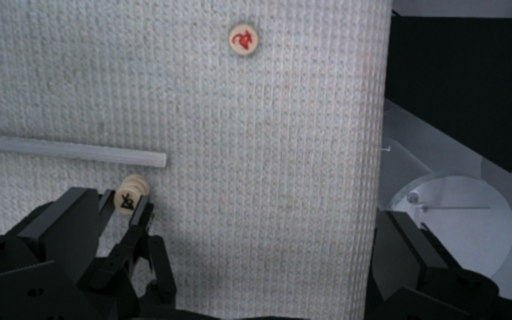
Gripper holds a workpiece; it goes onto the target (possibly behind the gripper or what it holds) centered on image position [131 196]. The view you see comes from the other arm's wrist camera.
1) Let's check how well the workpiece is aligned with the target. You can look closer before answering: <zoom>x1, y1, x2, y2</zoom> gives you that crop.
<zoom>80, 160, 180, 260</zoom>
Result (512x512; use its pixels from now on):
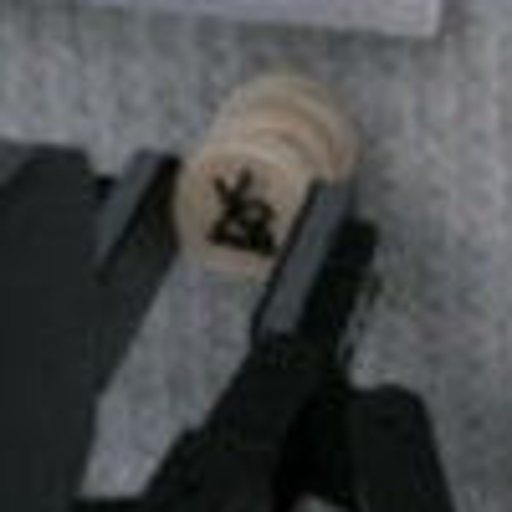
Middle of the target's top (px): (263, 185)
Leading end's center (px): (259, 192)
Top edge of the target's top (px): (257, 121)
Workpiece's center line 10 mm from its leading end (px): (241, 212)
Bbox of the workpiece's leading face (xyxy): [191, 126, 327, 256]
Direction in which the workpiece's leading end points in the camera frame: [0.06, -0.27, 0.96]
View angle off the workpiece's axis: 27 degrees
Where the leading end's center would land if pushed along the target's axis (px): (262, 187)

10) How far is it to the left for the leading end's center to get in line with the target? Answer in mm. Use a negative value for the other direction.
0
